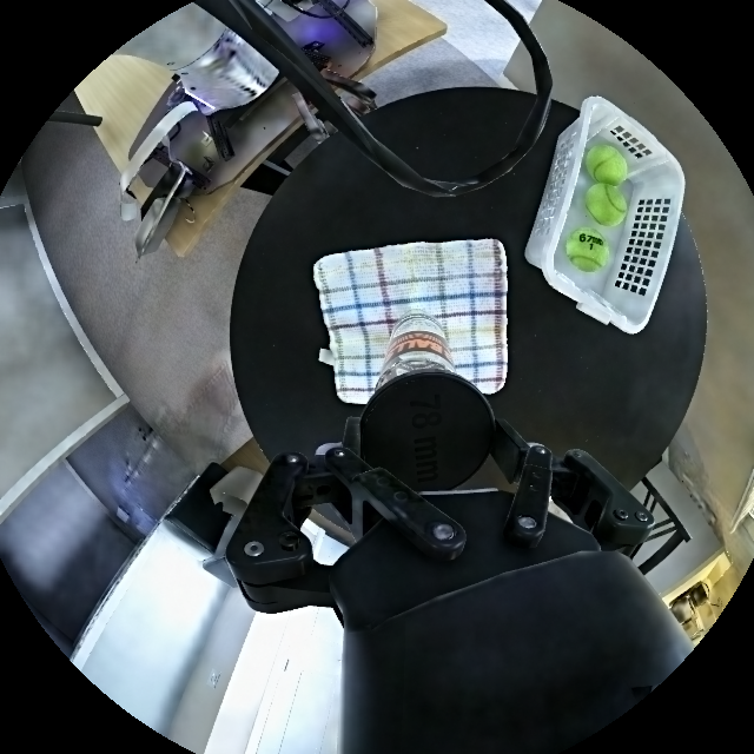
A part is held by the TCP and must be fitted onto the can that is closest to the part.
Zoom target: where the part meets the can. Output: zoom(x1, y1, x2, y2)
zoom(310, 240, 590, 520)
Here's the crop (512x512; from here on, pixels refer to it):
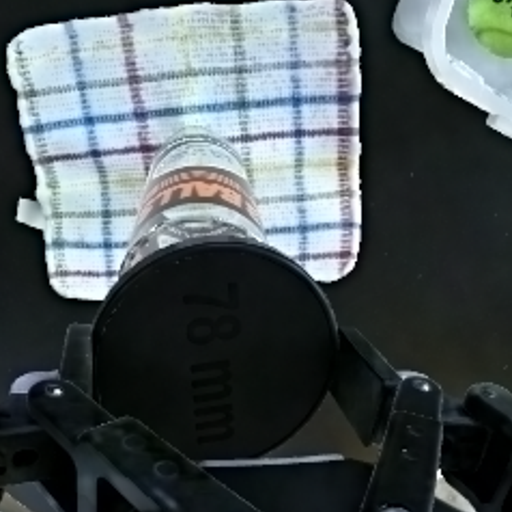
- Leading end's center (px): [212, 356]
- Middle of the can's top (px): [198, 294]
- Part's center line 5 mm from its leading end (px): [215, 364]
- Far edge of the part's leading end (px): [215, 455]
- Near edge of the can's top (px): [195, 216]
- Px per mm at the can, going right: 2.2
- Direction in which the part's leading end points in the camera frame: [-0.01, -0.26, 0.96]
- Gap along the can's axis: 72.3 mm
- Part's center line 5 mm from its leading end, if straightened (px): [213, 366]
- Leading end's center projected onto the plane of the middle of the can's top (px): [208, 256]
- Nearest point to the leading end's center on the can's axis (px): [198, 401]
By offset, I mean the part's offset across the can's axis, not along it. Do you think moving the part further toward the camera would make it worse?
Yes
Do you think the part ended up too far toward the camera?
Yes
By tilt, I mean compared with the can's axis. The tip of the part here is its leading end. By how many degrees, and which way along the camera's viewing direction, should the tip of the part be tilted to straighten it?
9° toward the camera
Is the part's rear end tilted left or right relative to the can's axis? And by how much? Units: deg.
8° right
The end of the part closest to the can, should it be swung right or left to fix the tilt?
It should be swung right.
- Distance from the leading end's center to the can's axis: 19.2 mm
